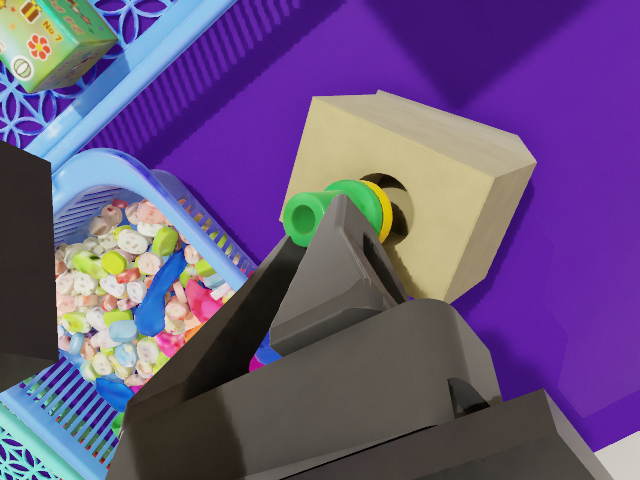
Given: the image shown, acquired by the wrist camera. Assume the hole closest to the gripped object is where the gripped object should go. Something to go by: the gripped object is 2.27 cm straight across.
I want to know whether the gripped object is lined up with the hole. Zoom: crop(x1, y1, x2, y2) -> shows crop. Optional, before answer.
crop(250, 110, 460, 320)
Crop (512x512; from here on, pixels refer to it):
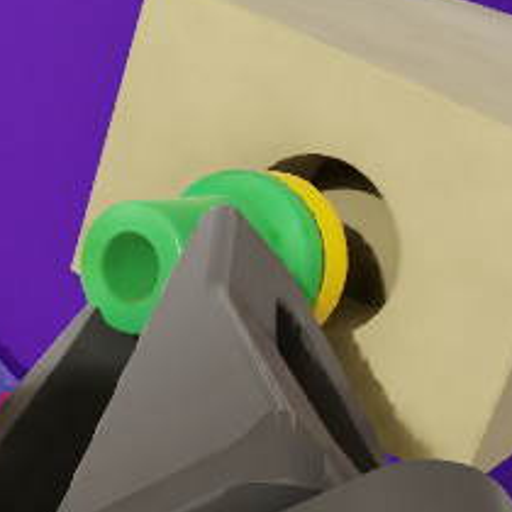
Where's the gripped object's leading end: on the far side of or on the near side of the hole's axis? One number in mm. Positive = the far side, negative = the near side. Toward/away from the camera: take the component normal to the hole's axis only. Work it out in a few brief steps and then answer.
Leading end at (273, 257), hole at (315, 246)
Gap along the axis ≈ 6.9 mm
Pushed straight in, it lands at (299, 248)
Its miss has a component of 16.5 px to the far side
Scale that way ≈ 6.44 px/mm
Offset = 16.5 / 6.44 = 2.6 mm
Final answer: 2.6
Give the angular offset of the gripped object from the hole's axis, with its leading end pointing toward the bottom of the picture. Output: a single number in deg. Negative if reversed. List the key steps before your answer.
Leading end at (273, 257)
30 mm back along its center line: (136, 267)
If it were straight, that would be at (140, 303)
The difference has a component of 35.2 px toward the top of the picture
At about 8.75 px/mm, that's 35.2 / 8.75 = 4.0 mm
Its tail end leans asin(4.0 / 30) = 8° that way, so its leading end points toward the bottom of the picture
Final answer: 8
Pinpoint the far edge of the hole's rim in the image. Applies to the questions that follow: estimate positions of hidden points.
(242, 271)
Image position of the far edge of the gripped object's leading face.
(204, 281)
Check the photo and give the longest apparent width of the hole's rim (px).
185 px
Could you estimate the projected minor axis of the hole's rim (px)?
159 px
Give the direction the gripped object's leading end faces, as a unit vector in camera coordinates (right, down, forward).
[0.58, -0.07, 0.81]
